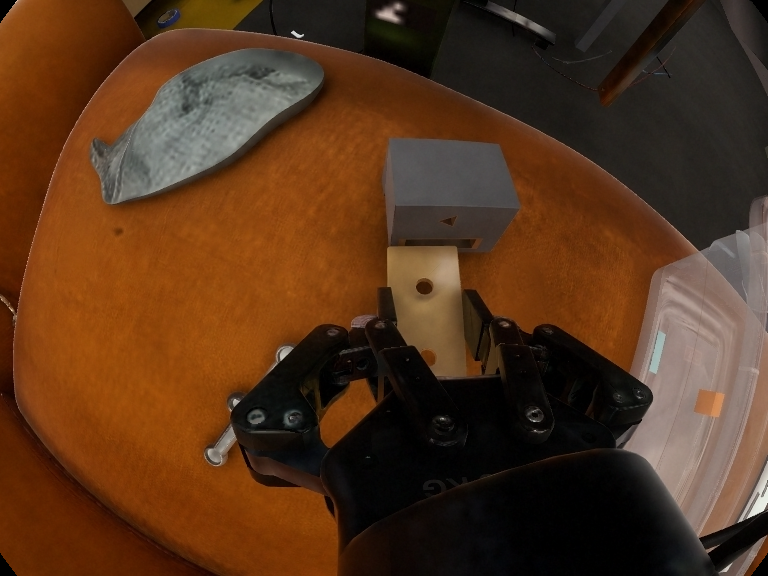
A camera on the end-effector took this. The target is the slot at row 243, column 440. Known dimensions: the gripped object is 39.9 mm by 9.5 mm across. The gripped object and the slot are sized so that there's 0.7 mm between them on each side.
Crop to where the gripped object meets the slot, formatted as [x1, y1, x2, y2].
[350, 170, 560, 380]
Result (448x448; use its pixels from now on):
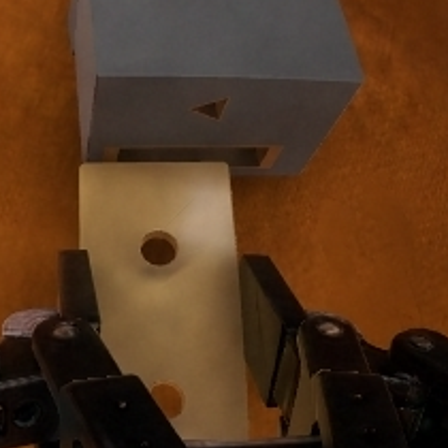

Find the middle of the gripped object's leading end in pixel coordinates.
[153, 169]

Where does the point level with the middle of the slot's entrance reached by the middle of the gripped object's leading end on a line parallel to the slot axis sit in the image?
[152, 164]

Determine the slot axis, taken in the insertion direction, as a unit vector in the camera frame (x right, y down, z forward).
[-0.05, -0.93, 0.37]

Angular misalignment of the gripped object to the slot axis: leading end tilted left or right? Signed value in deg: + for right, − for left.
3

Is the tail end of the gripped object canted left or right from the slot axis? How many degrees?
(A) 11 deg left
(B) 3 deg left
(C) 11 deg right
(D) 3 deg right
B

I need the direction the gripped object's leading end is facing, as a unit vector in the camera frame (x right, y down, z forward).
[0.00, -0.94, 0.35]

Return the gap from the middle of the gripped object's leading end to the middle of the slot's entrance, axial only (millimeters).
1.6 mm

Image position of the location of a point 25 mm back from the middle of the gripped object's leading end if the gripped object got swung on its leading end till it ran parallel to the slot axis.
[163, 255]

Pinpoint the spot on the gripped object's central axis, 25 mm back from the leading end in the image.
[157, 256]

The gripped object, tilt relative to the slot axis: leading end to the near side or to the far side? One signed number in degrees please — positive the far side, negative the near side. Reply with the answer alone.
-1

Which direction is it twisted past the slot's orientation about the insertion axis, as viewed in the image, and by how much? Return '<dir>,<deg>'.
counterclockwise,5

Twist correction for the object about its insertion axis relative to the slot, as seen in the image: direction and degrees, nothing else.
clockwise 5°

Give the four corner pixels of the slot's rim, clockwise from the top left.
[119, 148], [270, 147], [258, 166], [115, 168]

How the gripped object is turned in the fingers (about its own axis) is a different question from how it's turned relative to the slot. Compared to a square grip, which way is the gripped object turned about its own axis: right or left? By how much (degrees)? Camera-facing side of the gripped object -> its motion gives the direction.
left, 6 deg
